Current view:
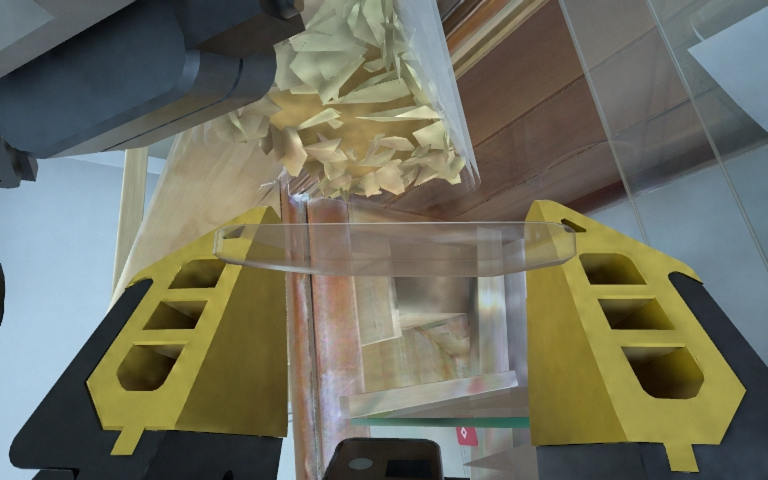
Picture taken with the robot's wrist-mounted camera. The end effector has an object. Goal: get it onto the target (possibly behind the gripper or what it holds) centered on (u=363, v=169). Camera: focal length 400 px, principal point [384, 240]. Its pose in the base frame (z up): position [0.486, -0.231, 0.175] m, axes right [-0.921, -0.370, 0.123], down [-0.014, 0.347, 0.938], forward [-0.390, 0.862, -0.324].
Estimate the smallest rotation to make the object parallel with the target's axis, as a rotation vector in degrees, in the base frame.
[14, -2, 0]
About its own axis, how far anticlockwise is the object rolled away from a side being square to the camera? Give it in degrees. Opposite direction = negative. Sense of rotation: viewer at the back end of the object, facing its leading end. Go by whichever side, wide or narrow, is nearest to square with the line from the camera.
3.9
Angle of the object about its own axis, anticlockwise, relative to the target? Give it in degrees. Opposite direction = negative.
-17.2
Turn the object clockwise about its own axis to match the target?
no
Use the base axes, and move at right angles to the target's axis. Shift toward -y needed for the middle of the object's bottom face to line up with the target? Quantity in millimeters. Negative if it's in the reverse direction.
-14.3
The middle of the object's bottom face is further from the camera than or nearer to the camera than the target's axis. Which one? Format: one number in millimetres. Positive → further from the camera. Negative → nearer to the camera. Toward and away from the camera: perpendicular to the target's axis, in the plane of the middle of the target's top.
-11.9
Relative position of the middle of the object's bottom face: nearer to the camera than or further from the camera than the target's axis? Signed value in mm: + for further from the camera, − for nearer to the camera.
-11.9
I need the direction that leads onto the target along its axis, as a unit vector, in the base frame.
[0.00, 0.00, -1.00]
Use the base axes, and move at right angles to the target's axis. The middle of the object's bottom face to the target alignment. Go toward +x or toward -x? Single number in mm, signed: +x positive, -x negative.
2.5
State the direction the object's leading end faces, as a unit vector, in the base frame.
[-0.04, -0.24, -0.97]
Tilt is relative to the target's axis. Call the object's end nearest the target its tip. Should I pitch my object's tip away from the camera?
Yes.
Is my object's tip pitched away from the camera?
No.
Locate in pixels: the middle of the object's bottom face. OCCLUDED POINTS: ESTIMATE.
[401, 249]
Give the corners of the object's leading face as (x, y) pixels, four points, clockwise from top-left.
[190, 223], [595, 219], [495, 260], [327, 260]
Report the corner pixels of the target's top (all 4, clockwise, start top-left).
[172, 135], [403, 29], [486, 191], [346, 231]
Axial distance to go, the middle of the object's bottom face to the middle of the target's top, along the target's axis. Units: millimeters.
33.2 mm
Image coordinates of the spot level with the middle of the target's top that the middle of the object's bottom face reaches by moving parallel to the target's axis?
[386, 147]
